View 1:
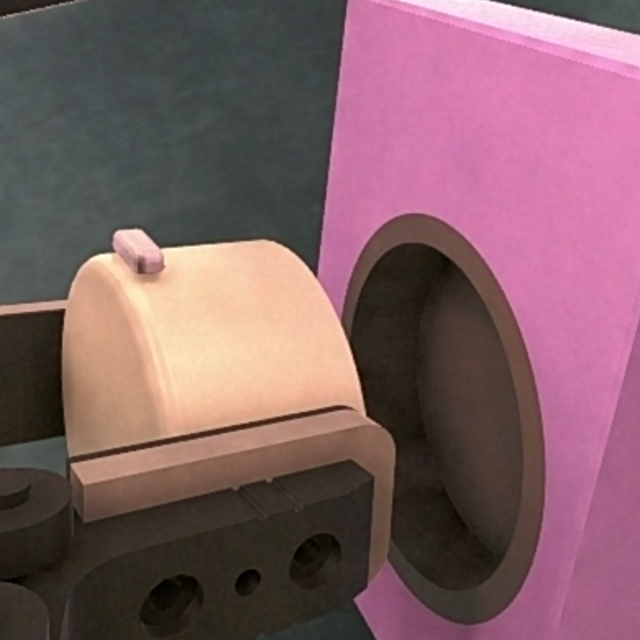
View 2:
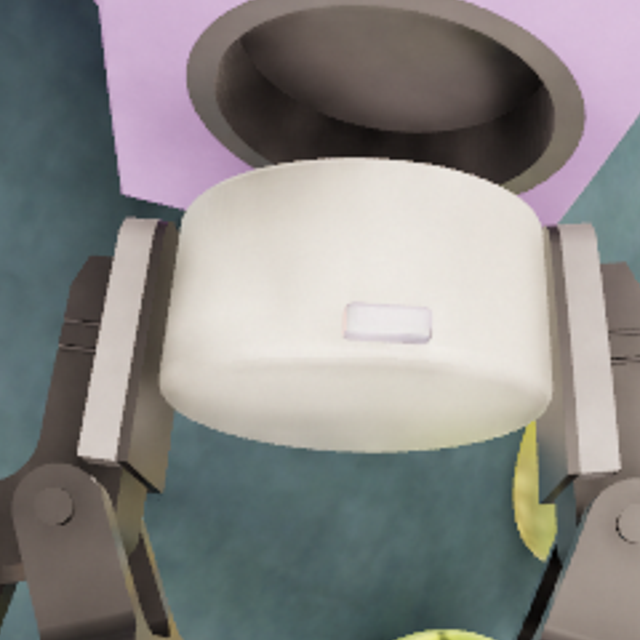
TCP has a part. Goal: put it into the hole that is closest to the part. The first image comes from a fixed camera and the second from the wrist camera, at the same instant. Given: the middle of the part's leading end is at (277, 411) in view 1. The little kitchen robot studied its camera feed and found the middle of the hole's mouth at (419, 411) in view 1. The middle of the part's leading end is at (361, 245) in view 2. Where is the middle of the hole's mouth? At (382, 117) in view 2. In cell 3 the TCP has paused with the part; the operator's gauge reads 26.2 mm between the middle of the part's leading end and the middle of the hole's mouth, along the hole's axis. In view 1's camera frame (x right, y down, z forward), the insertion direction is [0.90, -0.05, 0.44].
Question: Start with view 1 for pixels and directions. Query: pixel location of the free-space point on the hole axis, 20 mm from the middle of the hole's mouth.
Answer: (312, 428)
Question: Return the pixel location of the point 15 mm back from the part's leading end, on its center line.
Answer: (186, 431)
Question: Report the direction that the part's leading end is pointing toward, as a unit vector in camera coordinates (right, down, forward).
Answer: [0.84, -0.08, 0.54]
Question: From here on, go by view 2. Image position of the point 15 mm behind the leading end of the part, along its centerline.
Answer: (357, 338)
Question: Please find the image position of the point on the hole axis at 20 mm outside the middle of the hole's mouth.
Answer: (365, 221)
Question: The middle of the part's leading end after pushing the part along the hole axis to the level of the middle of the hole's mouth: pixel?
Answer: (384, 104)
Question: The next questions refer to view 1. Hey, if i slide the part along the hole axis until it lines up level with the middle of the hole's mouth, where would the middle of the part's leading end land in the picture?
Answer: (422, 390)
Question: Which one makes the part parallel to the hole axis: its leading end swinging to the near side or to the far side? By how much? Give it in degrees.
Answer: 5.8 deg to the near side
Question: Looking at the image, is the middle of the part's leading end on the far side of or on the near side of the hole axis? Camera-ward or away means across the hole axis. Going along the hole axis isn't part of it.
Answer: near side
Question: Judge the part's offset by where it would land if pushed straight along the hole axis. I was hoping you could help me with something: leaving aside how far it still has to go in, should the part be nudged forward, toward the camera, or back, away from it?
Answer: back
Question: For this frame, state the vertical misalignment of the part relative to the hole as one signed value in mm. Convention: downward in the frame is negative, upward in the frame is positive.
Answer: +3.5 mm
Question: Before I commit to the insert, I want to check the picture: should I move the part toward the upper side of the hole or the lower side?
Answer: Move it toward the lower side in the picture.
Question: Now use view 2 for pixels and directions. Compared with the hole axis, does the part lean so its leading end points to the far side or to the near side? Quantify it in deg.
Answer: 0.1 deg to the near side
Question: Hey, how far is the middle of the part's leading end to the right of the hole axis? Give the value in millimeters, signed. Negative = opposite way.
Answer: 0.0
